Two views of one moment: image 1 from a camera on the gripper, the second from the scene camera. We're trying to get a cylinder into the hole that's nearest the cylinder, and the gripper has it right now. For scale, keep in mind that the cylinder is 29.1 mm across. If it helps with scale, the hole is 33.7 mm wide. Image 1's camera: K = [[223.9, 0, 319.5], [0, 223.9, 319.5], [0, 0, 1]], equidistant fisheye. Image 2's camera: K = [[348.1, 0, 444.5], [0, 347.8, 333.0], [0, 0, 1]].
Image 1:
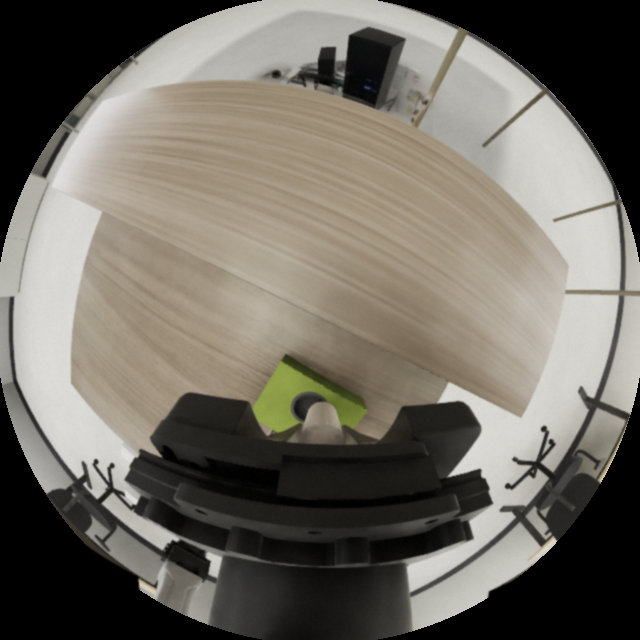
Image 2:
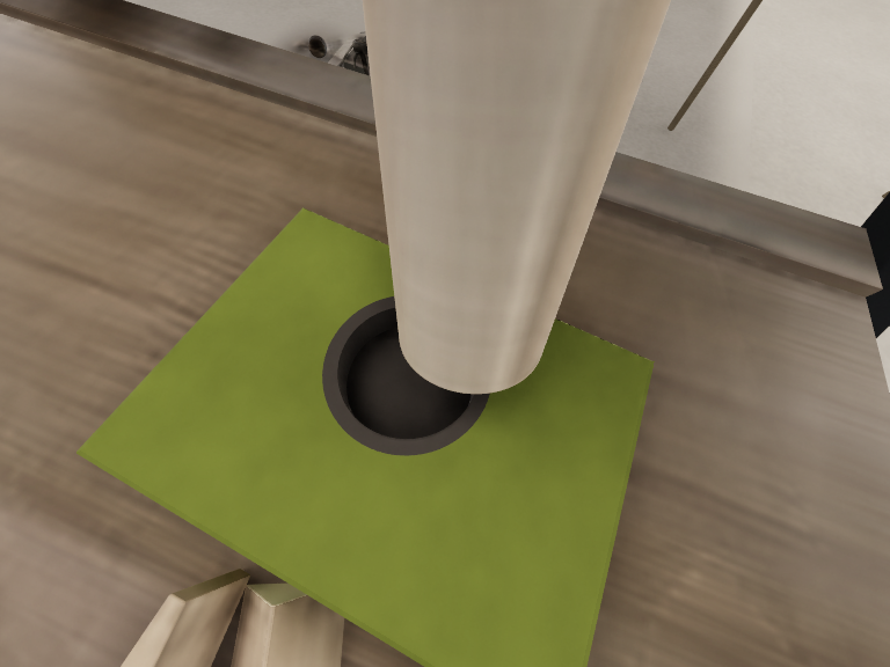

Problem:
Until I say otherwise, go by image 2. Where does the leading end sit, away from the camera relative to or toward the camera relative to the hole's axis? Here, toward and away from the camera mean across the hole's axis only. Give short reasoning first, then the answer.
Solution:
Image 2: leading end at (470, 333), hole at (409, 366)
Image 1: leading end at (322, 415), hole at (309, 408)
Let g be the gap along the axis, d the offset away from image 2's camera, and s the offset to the right in image 2
s ≈ 12.6 mm
In image 2 it looks 5.7 mm out along the axis: 0.34 g + 0.92 d - 0.2 s = 5.7
In image 1 it looks 5.8 mm out along the axis: 0.46 g - 0.88 d + 0.1 s = 5.8
Solving: g = 15.8 mm, d = 3.1 mm
Final answer: Away
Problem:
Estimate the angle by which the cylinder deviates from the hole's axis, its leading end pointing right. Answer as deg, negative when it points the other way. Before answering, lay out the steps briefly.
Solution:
Leading end at (470, 333)
30 mm back along its center line: (487, 190)
If it were straight, that would be at (502, 232)
The difference has a component of 15.7 px left
At about 7.45 px/mm, that's 15.7 / 7.45 = 2.1 mm
Its tail end leans asin(2.1 / 30) = 4° that way, so its leading end points right
Final answer: +4
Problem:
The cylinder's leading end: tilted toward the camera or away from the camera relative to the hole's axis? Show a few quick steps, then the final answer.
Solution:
If it were straight, the cylinder would be seen about 27° from end-on
It's seen about 43° from end-on
Its tail end leans 43 - 27 = 16° away from the camera, so its leading end points toward the camera
Final answer: Toward
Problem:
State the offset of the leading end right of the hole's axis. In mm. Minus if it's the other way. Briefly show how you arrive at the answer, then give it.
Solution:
Leading end at (470, 333), hole at (409, 366)
Gap along the axis ≈ 15.8 mm
Pushed straight in, it lands at (462, 361)
Its miss has a component of 51.9 px right
Scale that way ≈ 4.11 px/mm
Offset = 51.9 / 4.11 = 12.6 mm
Final answer: +12.6
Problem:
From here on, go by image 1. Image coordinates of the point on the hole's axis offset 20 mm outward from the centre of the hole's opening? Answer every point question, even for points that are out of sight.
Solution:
(308, 417)
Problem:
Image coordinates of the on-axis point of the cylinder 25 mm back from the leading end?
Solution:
(322, 421)
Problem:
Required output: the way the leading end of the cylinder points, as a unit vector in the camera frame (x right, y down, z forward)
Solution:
[0.01, 0.21, 0.98]
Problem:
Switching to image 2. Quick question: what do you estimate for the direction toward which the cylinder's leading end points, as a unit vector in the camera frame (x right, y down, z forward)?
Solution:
[-0.02, 0.68, 0.74]
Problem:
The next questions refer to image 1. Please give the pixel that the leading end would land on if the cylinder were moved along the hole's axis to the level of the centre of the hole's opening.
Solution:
(322, 408)
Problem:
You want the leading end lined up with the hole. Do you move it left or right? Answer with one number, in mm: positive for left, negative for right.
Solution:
+13.0
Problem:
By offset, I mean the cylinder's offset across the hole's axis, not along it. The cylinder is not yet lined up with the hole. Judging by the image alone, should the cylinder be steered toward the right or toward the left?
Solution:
Toward the left
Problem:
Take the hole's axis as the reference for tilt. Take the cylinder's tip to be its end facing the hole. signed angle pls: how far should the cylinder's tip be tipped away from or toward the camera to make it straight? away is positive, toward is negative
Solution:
-17°
